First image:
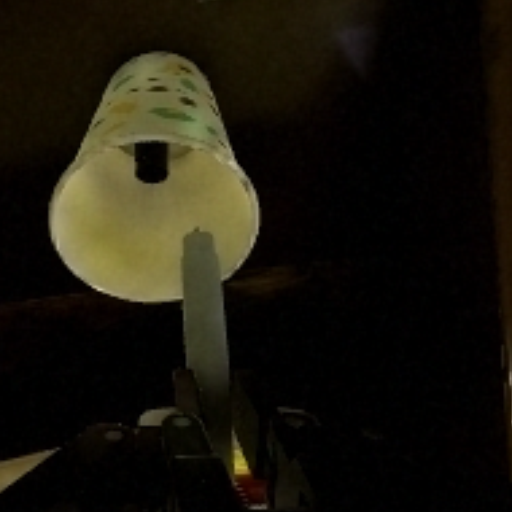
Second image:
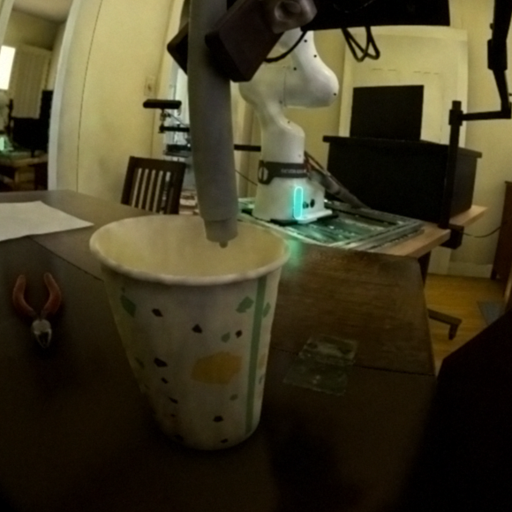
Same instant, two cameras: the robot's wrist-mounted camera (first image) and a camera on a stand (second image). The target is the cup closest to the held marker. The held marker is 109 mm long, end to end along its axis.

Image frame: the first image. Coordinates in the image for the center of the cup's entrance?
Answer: (154, 232)
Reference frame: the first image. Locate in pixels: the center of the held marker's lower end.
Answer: (197, 228)
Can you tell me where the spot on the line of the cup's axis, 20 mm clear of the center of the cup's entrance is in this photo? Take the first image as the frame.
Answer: (153, 265)
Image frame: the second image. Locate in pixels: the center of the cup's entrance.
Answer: (190, 239)
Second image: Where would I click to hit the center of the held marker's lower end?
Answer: (223, 247)
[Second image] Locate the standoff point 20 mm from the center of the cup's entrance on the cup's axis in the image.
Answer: (190, 194)
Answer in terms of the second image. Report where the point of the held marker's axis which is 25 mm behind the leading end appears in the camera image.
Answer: (216, 190)
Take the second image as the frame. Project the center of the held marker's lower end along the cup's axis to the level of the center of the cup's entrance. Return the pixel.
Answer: (223, 248)
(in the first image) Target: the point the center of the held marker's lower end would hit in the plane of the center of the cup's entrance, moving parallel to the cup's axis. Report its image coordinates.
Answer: (197, 227)
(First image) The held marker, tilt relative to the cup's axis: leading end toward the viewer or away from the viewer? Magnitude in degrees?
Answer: 14 degrees toward
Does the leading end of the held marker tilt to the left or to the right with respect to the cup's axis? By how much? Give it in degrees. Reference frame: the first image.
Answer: 1 degree left
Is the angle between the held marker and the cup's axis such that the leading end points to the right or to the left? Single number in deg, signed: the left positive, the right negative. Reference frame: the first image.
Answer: +1
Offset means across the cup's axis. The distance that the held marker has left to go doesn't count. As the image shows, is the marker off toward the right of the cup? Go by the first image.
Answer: Yes
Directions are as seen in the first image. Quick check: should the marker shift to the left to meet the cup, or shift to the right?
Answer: It should shift to the left.
